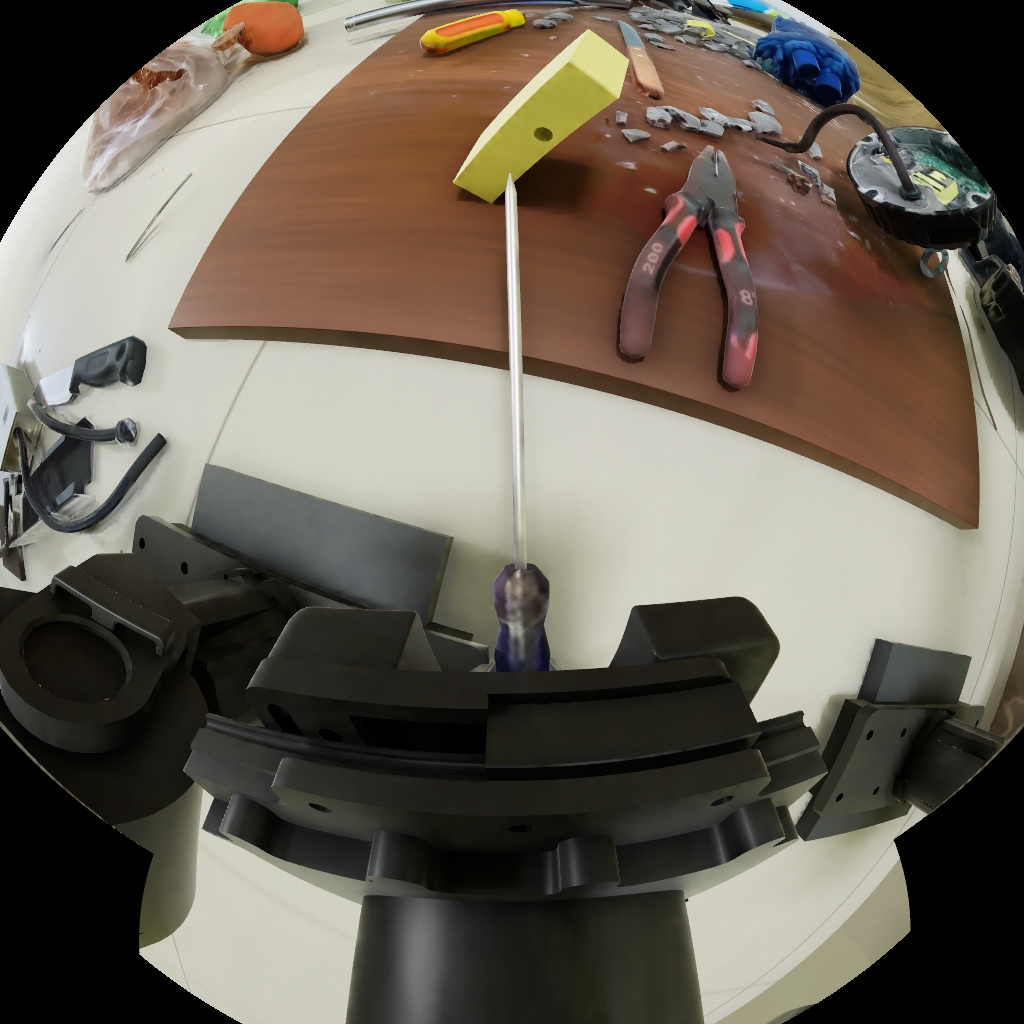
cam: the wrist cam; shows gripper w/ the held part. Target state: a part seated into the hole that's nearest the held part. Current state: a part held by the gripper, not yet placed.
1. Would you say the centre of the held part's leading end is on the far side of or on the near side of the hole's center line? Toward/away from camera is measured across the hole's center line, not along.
far side
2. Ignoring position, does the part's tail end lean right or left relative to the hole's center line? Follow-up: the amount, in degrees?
right, 18.9°
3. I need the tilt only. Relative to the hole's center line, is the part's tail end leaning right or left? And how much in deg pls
right, 18.9°
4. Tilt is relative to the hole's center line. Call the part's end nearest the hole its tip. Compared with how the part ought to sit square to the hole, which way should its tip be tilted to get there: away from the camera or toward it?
Away from the camera
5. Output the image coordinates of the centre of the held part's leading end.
[510, 173]
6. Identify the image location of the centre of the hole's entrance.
[543, 134]
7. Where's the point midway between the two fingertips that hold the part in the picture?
[519, 667]
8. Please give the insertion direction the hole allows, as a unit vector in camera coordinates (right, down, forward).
[0.25, -0.97, 0.04]
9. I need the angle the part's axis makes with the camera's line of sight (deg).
52.3°
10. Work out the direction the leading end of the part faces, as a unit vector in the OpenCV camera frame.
[-0.03, -0.98, -0.19]
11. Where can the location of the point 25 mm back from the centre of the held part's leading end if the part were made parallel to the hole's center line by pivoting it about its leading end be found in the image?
[492, 212]
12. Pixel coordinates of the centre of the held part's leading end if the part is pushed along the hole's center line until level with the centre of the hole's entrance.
[529, 135]
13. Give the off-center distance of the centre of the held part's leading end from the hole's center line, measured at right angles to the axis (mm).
6 mm
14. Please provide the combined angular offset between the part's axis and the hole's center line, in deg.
20.9°
